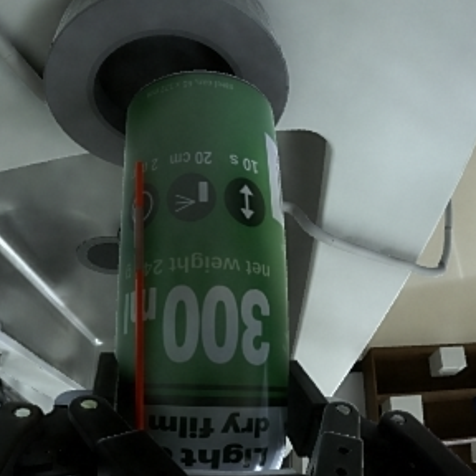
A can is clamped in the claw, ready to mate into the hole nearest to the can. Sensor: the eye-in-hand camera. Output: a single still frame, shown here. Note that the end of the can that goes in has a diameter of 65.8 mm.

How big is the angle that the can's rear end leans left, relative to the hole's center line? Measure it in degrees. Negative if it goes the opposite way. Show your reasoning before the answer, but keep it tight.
Leading end at (199, 114)
50 mm back along its center line: (202, 211)
If it were straight, that would be at (203, 196)
The difference has a component of 0.3 px right
At about 2.51 px/mm, that's 0.3 / 2.51 = 0.1 mm
Its rear end leans asin(0.1 / 50) = 0° that way
Answer: 0
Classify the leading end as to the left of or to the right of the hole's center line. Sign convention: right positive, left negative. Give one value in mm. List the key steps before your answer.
Leading end at (199, 114), hole at (165, 95)
Gap along the axis ≈ 8.6 mm
Pushed straight in, it lands at (199, 103)
Its miss has a component of 33.1 px right
Scale that way ≈ 2.16 px/mm
Offset = 33.1 / 2.16 = 15.3 mm
Answer: 15.3
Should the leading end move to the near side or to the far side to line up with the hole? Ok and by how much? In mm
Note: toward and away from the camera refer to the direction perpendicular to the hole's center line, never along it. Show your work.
Leading end at (199, 114), hole at (165, 95)
Gap along the axis ≈ 8.6 mm
Pushed straight in, it lands at (199, 103)
Its miss has a component of 7.8 px to the far side
Scale that way ≈ 1.63 px/mm
Offset = 7.8 / 1.63 = 4.8 mm
Answer: Near side, 4.8 mm
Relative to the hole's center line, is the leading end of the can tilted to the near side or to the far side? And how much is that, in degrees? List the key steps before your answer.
If it were straight, the can would be seen about 40° from end-on
It's seen about 53° from end-on
Its rear end leans 53 - 40 = 13° to the far side, so its leading end points to the near side
Answer: Near side, 13°
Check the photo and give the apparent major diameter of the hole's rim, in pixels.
145 px
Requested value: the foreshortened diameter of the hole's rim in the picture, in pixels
110 px
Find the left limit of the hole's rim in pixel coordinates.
(94, 98)
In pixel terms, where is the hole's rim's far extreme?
(168, 145)
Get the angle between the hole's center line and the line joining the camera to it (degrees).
37°
